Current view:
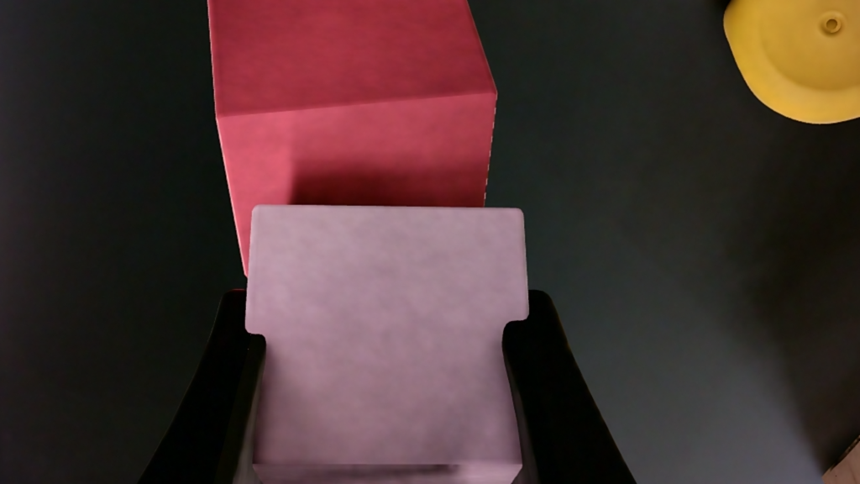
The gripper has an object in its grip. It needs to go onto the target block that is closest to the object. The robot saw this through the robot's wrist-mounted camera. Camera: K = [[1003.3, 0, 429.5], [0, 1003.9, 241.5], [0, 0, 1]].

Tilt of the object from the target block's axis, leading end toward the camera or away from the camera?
toward
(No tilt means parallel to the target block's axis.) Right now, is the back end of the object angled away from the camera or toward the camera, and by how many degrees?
Away from the camera, 12.7 degrees
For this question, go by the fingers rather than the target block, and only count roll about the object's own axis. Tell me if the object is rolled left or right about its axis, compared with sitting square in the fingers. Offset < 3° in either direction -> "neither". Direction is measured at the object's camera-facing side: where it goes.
neither
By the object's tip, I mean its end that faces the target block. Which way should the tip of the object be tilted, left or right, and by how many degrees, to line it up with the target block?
Left, 9.7 degrees
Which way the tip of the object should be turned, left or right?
It should be turned to the left.
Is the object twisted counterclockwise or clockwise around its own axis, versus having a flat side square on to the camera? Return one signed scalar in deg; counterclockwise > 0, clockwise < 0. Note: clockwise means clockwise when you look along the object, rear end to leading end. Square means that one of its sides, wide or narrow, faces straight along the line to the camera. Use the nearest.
-1.1
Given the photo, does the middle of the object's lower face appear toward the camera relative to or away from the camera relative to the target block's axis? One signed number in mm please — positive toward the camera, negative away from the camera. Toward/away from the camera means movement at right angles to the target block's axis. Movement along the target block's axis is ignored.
-7.3
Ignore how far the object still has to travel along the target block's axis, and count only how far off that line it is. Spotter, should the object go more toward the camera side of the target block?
Yes
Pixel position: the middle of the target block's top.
[362, 194]
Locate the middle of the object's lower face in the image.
[385, 257]
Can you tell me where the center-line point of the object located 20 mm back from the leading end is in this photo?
[385, 393]
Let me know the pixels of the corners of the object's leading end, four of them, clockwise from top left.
[249, 201], [524, 205], [492, 301], [272, 299]
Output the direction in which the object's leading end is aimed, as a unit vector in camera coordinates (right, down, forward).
[-0.02, -0.91, 0.41]
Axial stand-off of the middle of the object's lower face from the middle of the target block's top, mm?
6.3 mm
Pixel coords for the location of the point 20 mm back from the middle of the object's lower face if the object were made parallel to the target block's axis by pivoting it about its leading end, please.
[407, 377]
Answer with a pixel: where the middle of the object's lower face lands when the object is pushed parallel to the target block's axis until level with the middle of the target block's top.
[379, 223]
